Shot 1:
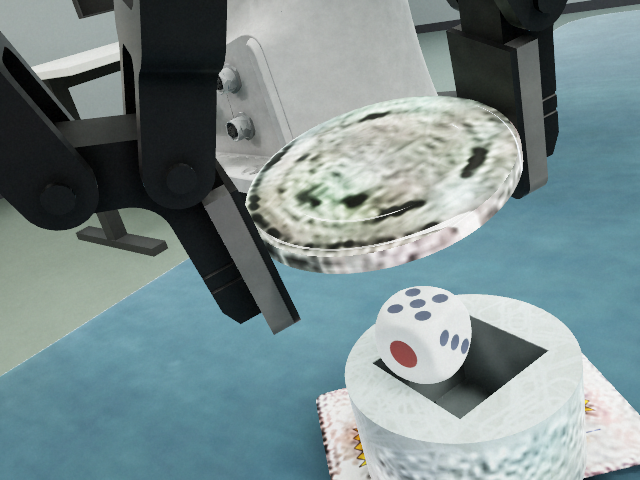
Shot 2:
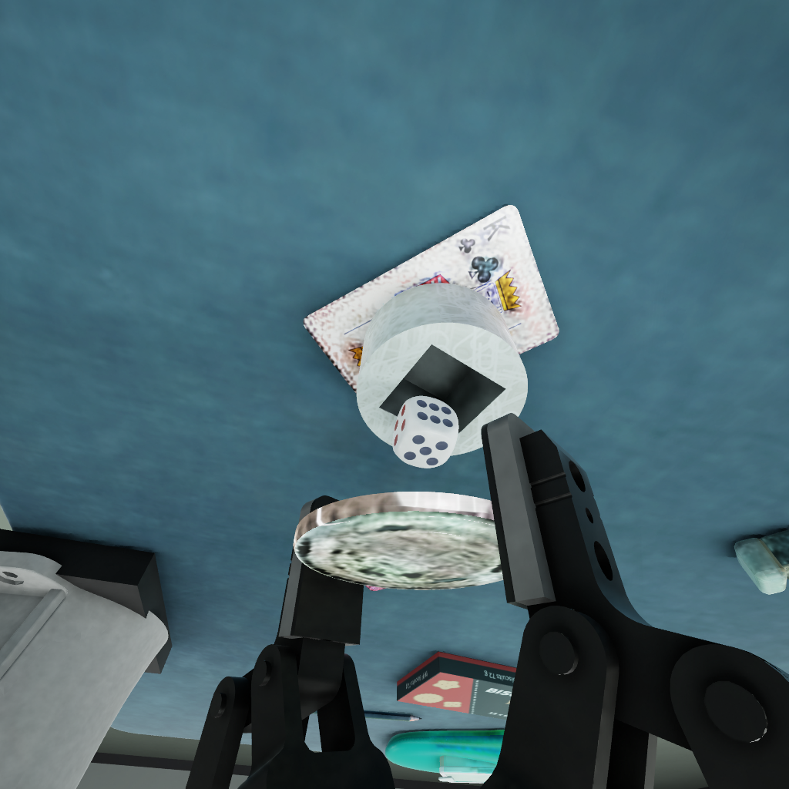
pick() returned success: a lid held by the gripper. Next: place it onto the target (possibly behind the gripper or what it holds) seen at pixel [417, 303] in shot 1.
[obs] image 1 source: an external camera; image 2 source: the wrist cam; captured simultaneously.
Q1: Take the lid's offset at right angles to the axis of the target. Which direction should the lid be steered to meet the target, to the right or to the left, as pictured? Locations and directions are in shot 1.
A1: It should be steered to the right.
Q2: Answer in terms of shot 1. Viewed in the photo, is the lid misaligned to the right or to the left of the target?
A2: Left
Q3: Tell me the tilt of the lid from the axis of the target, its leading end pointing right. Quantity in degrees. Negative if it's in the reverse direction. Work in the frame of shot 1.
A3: 4
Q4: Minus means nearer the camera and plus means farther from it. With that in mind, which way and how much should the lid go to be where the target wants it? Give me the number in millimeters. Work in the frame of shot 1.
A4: -1.3 mm
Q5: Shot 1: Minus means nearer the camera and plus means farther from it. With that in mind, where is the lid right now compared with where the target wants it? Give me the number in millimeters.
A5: +1.3 mm
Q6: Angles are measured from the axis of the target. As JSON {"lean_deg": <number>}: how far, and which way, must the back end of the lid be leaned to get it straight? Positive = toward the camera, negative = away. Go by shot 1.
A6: {"lean_deg": -12}
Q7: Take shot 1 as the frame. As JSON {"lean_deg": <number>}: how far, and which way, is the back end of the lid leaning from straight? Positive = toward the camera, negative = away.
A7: {"lean_deg": 12}
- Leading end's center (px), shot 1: (378, 178)
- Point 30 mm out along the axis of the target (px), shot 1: (395, 186)
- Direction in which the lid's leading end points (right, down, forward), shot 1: [0.30, 0.76, 0.58]
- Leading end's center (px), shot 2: (416, 544)
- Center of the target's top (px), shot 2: (425, 450)
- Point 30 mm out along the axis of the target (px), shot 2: (429, 536)
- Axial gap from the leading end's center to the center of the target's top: 32.1 mm
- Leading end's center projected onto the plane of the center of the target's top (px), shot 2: (414, 450)
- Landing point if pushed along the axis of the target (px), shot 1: (403, 302)
